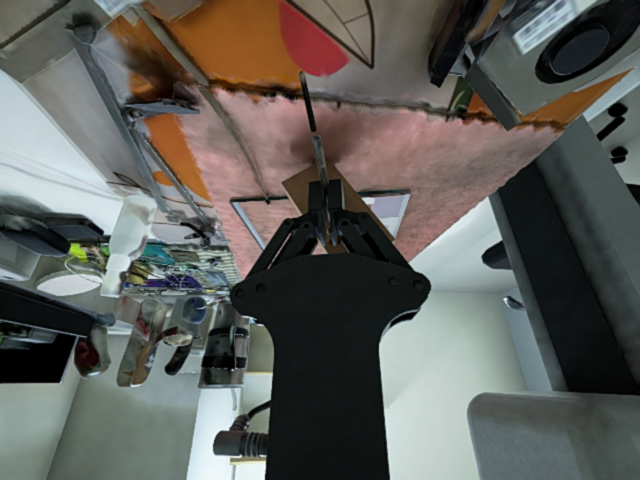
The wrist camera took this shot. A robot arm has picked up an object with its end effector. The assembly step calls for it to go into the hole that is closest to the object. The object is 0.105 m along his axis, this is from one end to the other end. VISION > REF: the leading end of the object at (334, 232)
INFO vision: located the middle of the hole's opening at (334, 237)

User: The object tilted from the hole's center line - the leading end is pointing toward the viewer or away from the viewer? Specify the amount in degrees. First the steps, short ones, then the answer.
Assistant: If it were straight, the object would be seen about 28° from end-on
It's seen about 37° from end-on
Its rear end leans 37 - 28 = 9° away from the viewer, so its leading end points toward the viewer
Final answer: Toward, 9°

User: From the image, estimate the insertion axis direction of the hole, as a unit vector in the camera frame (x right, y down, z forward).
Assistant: [0.14, 0.44, 0.89]

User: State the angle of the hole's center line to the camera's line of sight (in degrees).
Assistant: 27°

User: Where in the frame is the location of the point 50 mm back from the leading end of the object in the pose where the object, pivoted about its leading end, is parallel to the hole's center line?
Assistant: (325, 189)

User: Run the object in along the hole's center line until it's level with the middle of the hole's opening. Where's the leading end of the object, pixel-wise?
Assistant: (335, 240)
